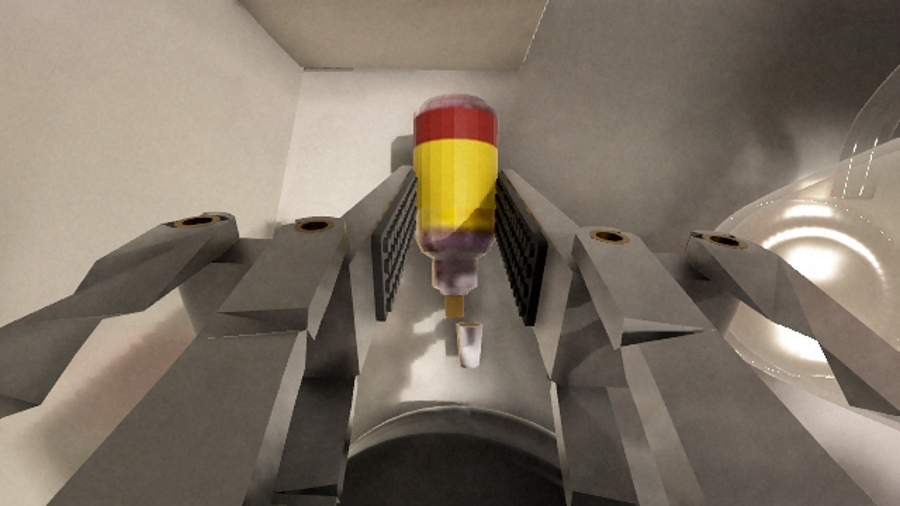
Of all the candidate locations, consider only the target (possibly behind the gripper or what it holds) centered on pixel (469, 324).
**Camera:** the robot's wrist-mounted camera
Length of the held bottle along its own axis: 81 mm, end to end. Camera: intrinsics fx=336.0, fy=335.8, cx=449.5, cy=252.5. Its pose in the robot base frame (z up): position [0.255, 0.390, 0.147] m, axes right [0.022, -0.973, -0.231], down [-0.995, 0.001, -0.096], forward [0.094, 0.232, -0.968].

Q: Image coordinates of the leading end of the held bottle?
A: (454,315)
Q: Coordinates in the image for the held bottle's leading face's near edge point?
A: (454,317)
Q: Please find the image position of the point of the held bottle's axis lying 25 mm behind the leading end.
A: (454,252)
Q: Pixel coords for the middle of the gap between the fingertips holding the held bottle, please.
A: (455,196)
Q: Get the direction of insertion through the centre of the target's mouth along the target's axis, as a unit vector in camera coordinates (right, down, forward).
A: [0.00, 1.00, -0.01]
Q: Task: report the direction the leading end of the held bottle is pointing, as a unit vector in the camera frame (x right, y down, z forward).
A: [-0.01, 1.00, 0.01]
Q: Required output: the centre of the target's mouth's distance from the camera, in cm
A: 13.8 cm
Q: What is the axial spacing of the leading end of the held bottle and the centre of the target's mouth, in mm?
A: 3.9
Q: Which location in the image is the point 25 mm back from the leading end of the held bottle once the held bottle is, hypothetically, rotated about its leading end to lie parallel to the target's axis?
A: (454,252)
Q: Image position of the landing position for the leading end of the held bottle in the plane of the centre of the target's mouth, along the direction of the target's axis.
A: (454,325)
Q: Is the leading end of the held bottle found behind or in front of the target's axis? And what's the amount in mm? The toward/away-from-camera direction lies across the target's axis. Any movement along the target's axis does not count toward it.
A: Unclear from this view: somewhere between 9.0 mm in front and 3.0 mm behind. I'd look again from closer, or from another side.
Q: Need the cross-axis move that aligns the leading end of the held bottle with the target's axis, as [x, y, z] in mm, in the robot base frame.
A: [0.4, -5.1, -4.3]
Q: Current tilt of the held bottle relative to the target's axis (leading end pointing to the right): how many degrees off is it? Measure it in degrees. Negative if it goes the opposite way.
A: 0
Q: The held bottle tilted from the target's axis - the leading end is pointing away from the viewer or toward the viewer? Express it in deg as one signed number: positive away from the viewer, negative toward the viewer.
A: 1
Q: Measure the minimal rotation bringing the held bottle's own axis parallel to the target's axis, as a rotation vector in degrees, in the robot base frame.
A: [0, 1, 1]
